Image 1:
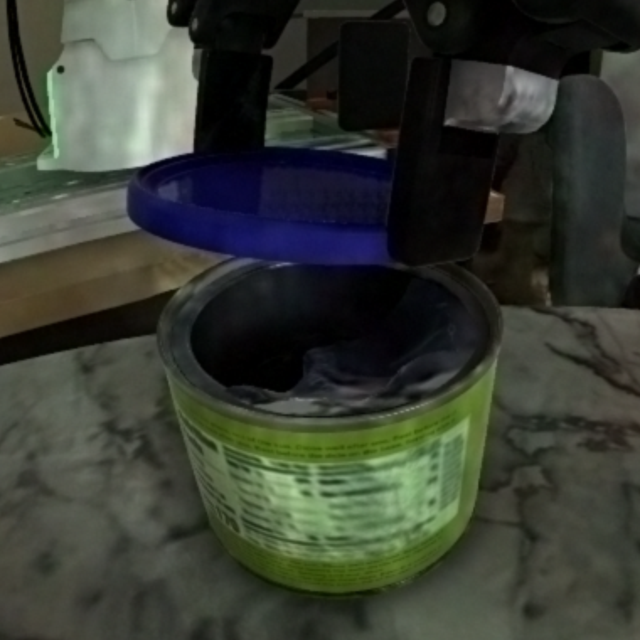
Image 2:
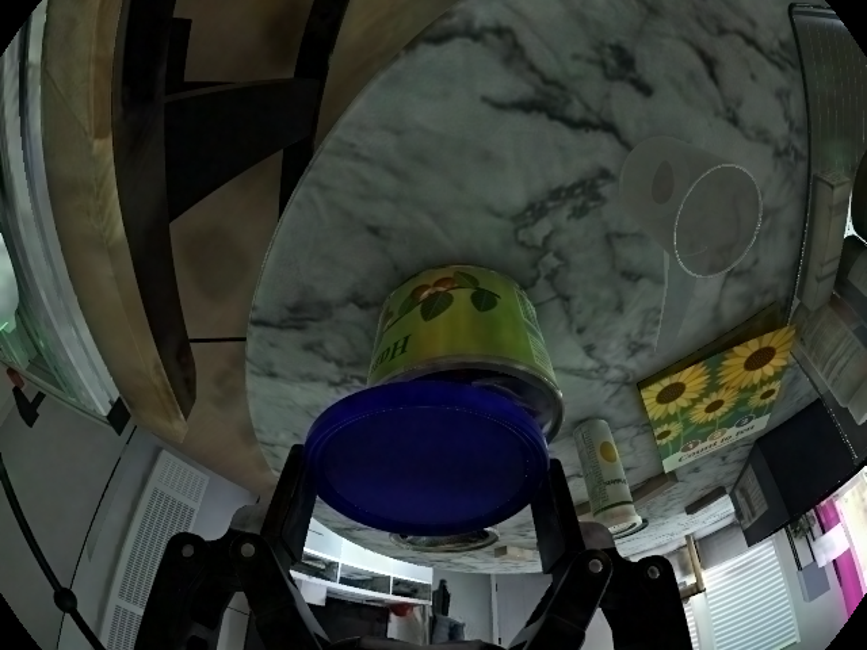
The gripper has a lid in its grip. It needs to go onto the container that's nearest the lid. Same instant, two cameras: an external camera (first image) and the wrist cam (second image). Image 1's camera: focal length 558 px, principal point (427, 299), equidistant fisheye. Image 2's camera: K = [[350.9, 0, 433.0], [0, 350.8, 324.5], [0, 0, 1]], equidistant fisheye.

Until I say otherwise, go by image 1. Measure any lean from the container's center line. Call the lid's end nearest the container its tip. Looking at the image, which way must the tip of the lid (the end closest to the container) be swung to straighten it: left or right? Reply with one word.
right

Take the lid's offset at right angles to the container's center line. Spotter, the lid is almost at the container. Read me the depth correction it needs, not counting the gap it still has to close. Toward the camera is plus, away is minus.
+14.8 mm

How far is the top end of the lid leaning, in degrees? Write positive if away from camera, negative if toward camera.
+5°

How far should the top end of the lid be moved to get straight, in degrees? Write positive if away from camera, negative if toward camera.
-5°

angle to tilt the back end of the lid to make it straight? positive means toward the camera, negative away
+5°

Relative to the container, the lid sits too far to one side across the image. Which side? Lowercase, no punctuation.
left
